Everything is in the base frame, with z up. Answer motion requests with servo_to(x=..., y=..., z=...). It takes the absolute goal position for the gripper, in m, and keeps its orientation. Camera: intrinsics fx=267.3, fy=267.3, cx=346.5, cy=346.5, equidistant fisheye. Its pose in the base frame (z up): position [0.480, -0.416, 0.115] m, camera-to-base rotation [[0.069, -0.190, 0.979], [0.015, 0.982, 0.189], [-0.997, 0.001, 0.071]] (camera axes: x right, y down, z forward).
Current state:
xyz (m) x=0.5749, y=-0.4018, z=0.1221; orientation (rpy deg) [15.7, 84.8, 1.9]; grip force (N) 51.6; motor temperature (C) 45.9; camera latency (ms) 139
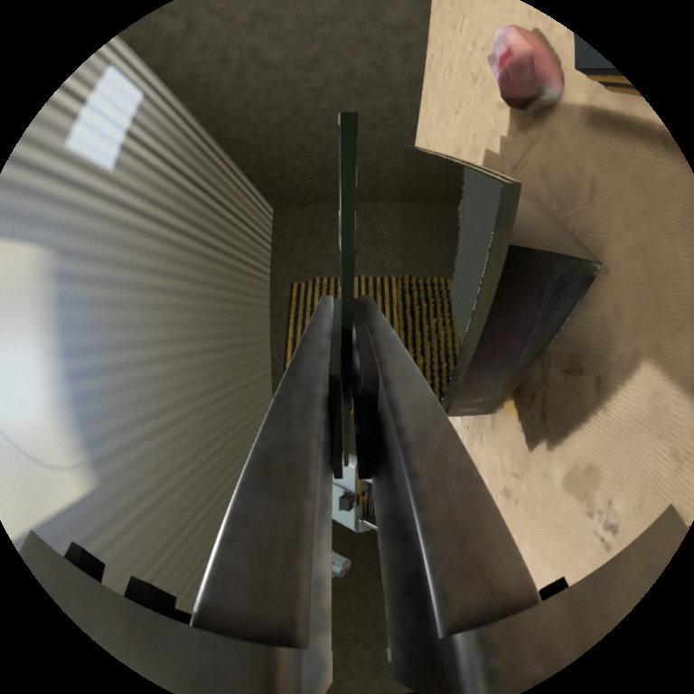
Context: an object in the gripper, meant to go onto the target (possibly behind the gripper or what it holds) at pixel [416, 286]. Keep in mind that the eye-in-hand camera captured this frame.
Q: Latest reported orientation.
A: [15.7, 84.8, 1.9]

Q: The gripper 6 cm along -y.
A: servo_to(x=0.5749, y=-0.4618, z=0.1221)
